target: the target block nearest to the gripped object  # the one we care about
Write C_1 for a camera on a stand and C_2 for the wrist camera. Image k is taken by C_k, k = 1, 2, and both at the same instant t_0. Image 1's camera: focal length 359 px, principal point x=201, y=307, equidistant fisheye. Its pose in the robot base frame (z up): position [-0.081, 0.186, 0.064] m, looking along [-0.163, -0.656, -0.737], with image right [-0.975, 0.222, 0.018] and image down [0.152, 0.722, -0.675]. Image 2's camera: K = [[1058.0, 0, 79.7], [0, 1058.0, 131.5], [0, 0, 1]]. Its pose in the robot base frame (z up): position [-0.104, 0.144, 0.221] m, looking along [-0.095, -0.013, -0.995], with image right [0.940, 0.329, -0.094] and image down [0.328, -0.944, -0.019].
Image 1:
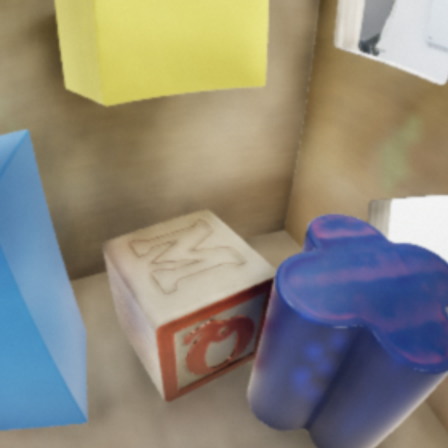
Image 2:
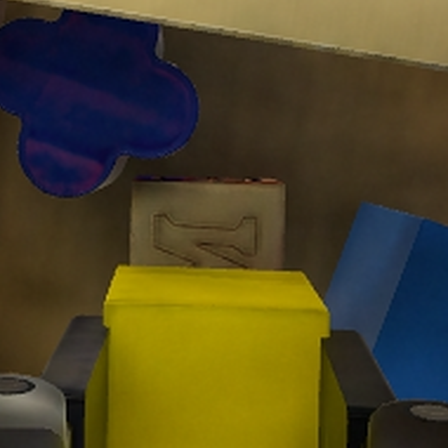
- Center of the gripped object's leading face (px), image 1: x=156, y=83
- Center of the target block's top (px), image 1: x=186, y=255
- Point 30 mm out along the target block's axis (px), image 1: x=186, y=121
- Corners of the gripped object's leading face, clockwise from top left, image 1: x=65, y=89, x=187, y=70, x=267, y=87, x=104, y=107
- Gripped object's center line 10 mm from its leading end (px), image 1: x=153, y=34
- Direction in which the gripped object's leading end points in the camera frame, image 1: [0.01, 0.71, 0.70]
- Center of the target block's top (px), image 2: x=206, y=259
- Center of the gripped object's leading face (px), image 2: x=207, y=360
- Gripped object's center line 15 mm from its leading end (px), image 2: x=209, y=386
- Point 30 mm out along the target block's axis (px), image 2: x=211, y=277
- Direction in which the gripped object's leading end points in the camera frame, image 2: [0.10, -0.04, 0.99]
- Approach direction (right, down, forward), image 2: [0.09, 0.02, 1.00]
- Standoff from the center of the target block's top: 34.7 mm
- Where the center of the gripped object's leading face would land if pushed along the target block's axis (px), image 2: x=202, y=325
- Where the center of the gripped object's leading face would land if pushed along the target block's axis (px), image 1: x=162, y=225
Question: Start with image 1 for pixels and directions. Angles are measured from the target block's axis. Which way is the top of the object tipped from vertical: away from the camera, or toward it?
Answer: away
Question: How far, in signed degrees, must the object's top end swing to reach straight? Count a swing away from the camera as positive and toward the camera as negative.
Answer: -3°
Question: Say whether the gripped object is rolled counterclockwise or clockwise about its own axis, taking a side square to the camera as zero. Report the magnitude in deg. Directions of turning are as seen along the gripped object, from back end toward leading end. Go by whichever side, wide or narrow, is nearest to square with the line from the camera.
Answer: 24 degrees counterclockwise
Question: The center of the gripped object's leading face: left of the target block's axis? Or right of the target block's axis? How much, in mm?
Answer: 5.2 mm left
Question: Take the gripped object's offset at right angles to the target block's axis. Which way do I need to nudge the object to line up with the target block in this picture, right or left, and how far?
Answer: Right, 5.2 mm
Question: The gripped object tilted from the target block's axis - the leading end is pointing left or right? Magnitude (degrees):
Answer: 1 degree right
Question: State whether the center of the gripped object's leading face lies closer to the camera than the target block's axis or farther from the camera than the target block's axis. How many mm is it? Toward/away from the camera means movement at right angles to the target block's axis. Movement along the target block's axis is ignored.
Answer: 11.7 mm farther
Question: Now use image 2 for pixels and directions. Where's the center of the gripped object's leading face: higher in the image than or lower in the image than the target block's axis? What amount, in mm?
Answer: 12.8 mm lower
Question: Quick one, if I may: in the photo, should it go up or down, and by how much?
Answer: Up, 12.8 mm
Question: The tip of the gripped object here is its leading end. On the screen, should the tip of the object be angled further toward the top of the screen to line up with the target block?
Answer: No
